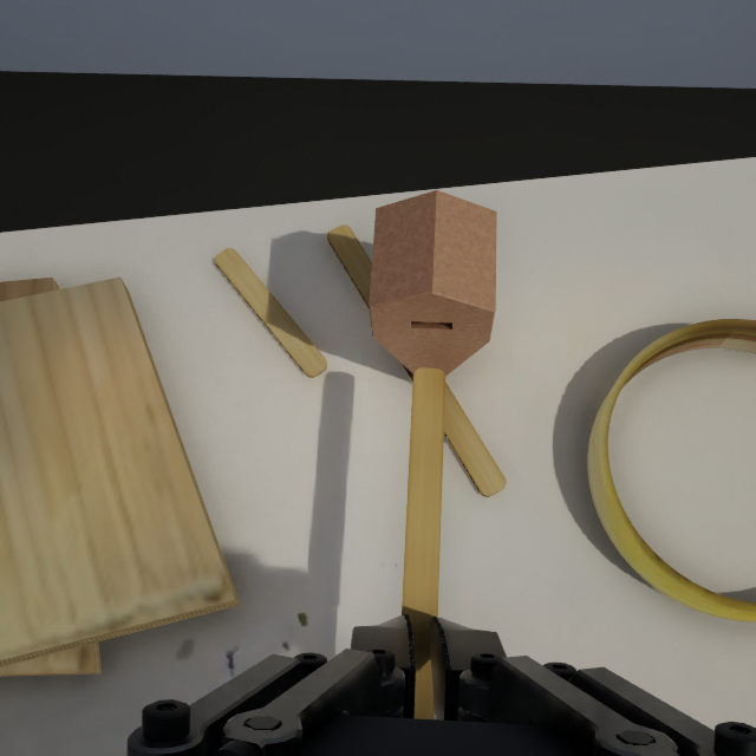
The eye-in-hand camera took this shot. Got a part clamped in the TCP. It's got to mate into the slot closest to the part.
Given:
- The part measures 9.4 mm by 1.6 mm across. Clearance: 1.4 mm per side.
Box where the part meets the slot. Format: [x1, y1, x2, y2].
[360, 280, 540, 460]
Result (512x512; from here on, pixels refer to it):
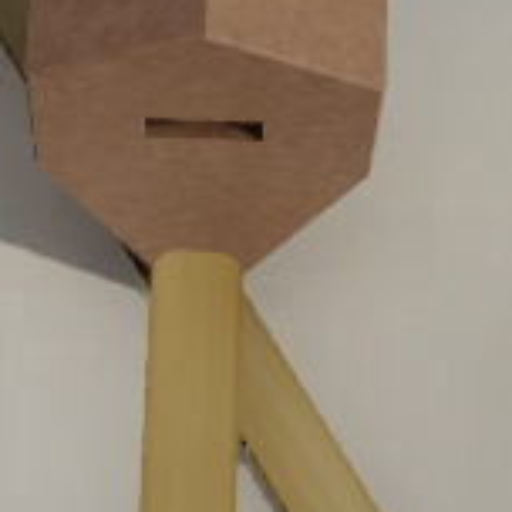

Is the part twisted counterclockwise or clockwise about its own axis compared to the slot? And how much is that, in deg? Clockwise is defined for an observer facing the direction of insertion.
clockwise, 2°

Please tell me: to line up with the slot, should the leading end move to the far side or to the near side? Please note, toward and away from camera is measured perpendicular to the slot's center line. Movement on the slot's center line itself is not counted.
near side

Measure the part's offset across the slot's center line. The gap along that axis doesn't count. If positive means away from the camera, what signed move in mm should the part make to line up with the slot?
-5 mm
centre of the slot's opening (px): (203, 129)
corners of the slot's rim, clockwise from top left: (143, 118), (263, 122), (262, 141), (143, 137)
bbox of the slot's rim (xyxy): [143, 118, 263, 141]
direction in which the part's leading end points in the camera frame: [0.06, -0.93, 0.37]
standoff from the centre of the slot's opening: 12 mm
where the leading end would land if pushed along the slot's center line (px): (202, 151)
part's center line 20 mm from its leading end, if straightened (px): (190, 441)
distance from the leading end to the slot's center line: 5 mm
